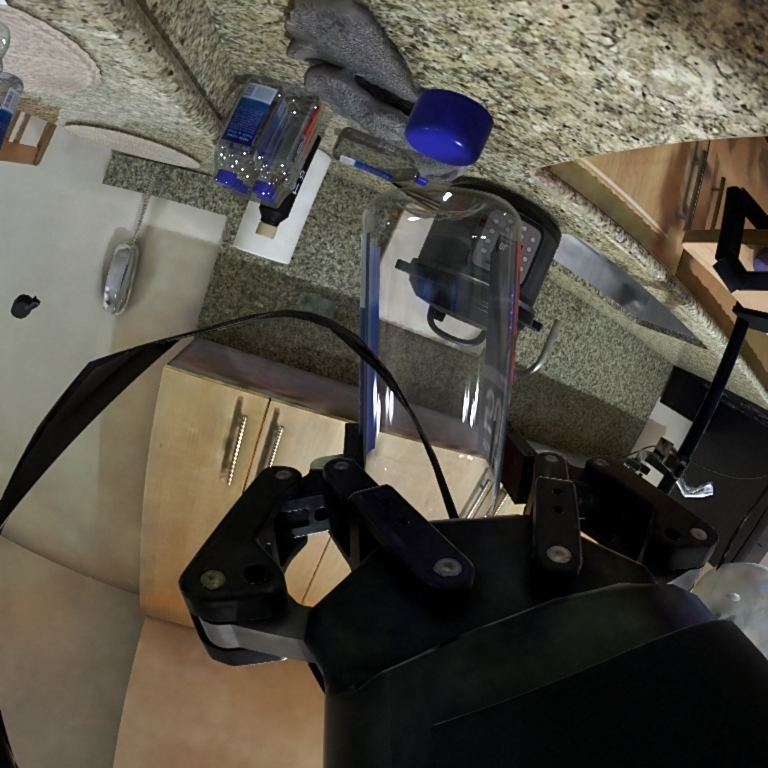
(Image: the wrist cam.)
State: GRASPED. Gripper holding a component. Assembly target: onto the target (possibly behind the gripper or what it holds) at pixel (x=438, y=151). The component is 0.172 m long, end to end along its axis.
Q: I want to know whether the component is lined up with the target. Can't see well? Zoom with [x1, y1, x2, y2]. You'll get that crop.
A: [230, 10, 650, 430]
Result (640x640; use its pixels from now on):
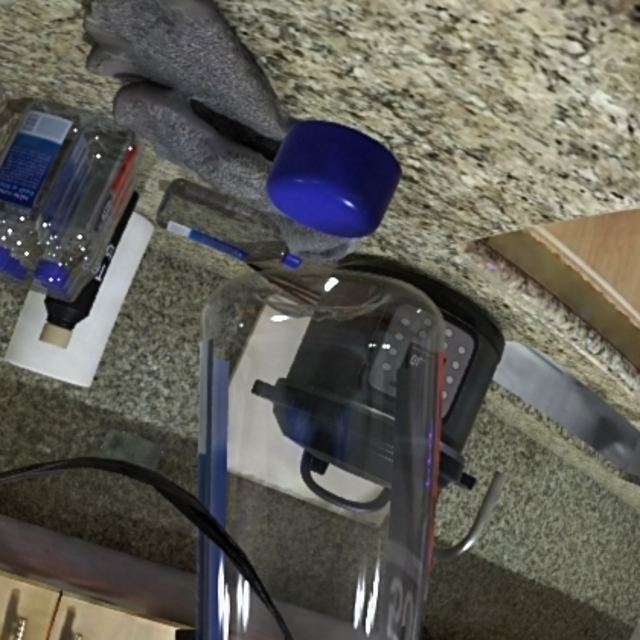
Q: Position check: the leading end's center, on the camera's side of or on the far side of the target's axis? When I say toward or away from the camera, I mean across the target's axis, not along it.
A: Far side
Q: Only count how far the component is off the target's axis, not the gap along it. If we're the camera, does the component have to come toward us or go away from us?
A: toward us
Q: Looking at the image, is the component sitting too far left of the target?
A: No
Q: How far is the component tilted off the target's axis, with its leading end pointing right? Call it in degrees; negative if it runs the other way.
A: -21
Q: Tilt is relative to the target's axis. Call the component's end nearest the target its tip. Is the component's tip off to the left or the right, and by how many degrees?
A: The left, 21°
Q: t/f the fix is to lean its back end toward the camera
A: false
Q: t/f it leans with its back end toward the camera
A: true
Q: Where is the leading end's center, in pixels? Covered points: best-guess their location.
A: (320, 290)
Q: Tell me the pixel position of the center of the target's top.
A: (317, 215)
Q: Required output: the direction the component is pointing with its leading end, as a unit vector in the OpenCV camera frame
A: [0.02, -0.97, -0.24]
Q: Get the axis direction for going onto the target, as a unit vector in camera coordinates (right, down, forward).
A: [0.37, -0.89, -0.26]
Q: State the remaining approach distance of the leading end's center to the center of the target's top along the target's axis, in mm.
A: 15.2 mm
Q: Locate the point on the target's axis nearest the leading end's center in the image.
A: (295, 266)
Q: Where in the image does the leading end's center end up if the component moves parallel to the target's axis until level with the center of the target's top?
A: (340, 242)
